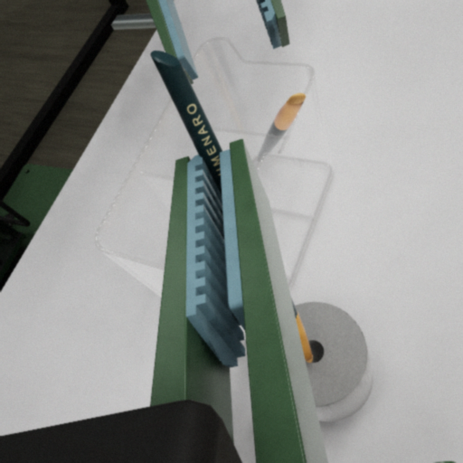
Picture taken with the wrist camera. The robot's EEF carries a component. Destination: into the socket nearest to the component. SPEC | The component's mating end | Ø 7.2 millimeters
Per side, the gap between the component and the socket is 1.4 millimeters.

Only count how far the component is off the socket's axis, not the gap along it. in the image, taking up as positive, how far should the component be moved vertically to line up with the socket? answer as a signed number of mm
+4.9 mm
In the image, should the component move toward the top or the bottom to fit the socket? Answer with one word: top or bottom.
top
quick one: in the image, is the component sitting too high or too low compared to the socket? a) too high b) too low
b
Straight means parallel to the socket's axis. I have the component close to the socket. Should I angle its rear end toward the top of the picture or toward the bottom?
Bottom
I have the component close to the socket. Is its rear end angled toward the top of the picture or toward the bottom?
Top
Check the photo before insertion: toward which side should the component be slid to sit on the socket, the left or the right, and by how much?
The right, 1.1 mm
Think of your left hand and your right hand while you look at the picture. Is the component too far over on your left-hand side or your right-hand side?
It's too far over on the left-hand side.
